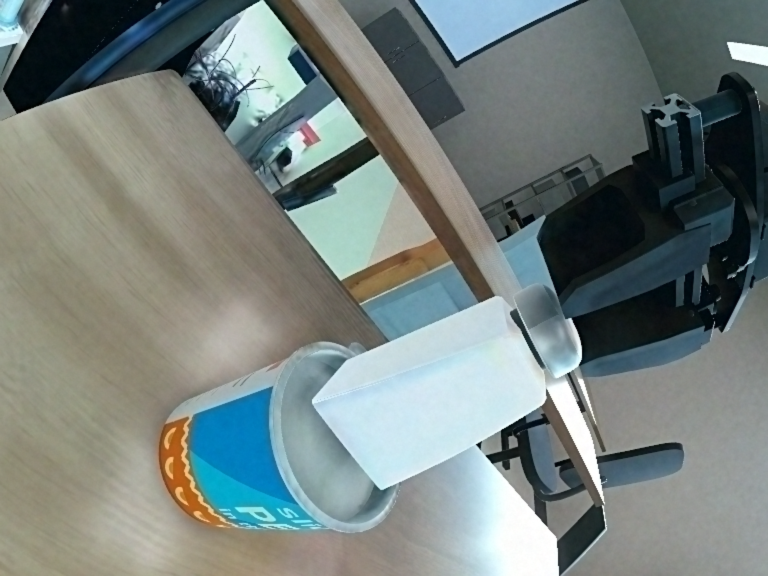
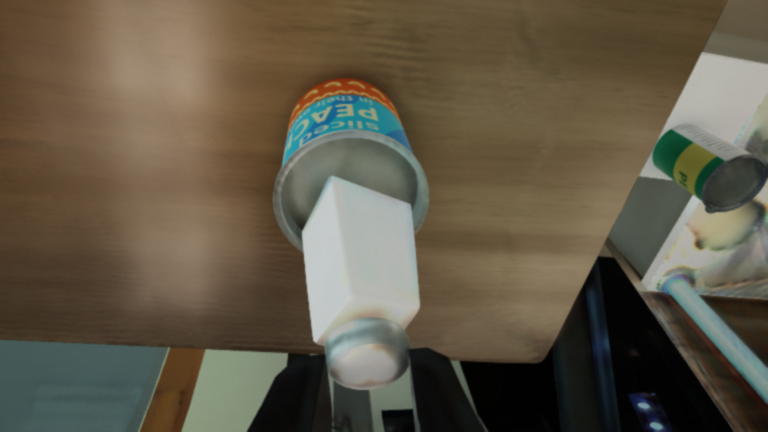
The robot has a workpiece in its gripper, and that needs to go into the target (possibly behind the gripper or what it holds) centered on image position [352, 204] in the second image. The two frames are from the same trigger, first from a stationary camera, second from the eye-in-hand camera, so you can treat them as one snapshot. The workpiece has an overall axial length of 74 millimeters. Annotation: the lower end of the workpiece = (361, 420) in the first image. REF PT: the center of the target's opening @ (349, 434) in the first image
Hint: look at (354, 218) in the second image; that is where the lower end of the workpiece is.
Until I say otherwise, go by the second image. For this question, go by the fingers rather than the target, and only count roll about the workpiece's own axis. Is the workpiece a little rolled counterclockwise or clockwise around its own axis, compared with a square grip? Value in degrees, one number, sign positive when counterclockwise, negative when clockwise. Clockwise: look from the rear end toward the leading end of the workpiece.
-33

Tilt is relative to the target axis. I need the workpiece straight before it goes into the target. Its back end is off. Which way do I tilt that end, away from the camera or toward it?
Toward the camera.

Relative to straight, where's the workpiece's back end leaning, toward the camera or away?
It's leaning away from the camera.

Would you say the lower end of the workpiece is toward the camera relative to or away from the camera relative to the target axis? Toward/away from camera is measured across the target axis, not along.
Away
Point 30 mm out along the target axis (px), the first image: (426, 413)
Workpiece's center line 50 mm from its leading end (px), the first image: (497, 357)
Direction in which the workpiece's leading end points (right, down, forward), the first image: [-0.80, 0.48, 0.34]
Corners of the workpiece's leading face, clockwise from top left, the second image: (330, 173), (411, 203), (375, 255), (298, 232)
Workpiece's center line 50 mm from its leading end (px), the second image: (365, 310)
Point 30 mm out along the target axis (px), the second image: (356, 245)
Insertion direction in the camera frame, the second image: [-0.11, -0.53, 0.84]
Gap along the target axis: 5.3 mm
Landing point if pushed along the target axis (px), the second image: (354, 211)
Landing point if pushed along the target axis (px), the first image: (349, 424)
